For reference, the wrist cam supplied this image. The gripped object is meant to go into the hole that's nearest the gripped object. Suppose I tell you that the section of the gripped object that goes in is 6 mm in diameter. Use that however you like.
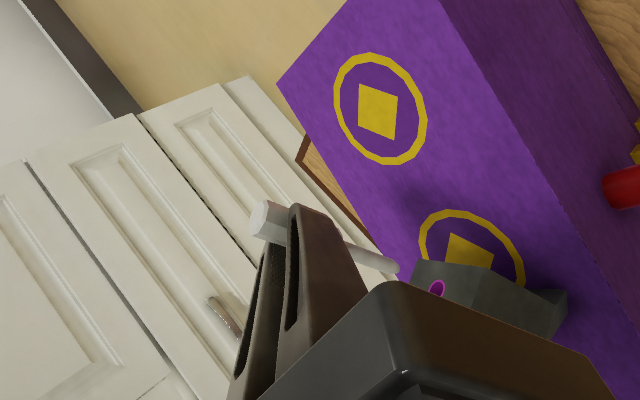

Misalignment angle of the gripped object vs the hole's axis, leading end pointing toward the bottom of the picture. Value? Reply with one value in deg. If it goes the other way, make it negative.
-4.6
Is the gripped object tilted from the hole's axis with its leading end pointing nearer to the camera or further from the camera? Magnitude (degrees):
6.7 degrees further
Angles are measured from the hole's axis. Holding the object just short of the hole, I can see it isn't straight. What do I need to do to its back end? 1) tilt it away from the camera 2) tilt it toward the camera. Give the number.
1
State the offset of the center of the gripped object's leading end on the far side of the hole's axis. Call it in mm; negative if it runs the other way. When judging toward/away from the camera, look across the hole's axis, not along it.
3
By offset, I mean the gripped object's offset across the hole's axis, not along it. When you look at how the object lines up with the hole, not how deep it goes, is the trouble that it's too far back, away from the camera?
Yes
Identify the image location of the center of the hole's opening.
(436,290)
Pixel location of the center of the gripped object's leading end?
(397,269)
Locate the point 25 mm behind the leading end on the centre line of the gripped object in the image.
(347,250)
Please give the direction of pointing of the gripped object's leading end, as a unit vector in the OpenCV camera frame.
[0.82, 0.35, 0.46]
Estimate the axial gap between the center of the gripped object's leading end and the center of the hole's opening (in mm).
18
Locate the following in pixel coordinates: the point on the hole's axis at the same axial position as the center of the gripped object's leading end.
(401,273)
